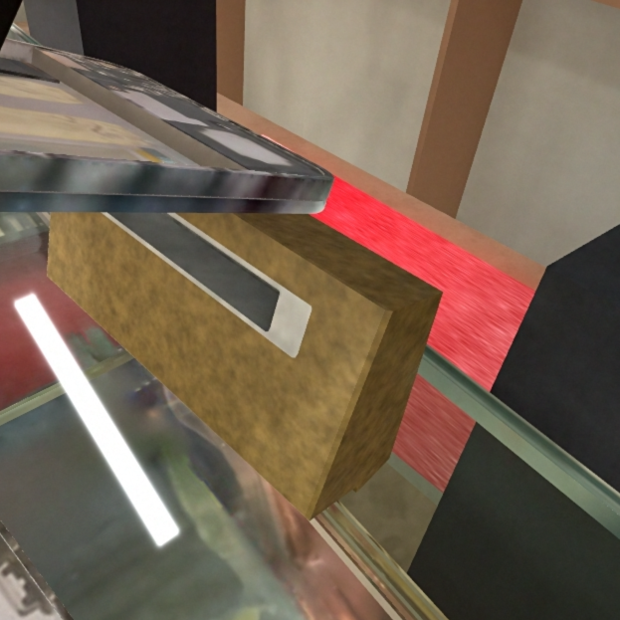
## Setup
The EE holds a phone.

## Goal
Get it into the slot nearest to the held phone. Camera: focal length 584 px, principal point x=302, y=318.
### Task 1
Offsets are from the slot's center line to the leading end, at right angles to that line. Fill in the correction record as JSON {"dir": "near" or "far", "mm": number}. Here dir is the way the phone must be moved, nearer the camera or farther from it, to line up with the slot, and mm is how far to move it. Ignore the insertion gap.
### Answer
{"dir": "far", "mm": 27.1}

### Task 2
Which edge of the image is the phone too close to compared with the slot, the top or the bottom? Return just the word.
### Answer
top

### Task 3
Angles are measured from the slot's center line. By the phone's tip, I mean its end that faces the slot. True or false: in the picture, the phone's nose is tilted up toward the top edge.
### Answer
False

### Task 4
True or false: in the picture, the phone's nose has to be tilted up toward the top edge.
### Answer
True

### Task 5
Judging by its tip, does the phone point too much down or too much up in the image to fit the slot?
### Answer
down

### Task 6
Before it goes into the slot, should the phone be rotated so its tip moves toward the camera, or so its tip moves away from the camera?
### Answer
It should be rotated so its tip moves toward the camera.

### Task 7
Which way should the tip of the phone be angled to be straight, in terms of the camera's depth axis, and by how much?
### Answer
Toward the camera, 2°

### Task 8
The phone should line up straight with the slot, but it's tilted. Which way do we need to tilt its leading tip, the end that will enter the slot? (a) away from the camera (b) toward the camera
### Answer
b
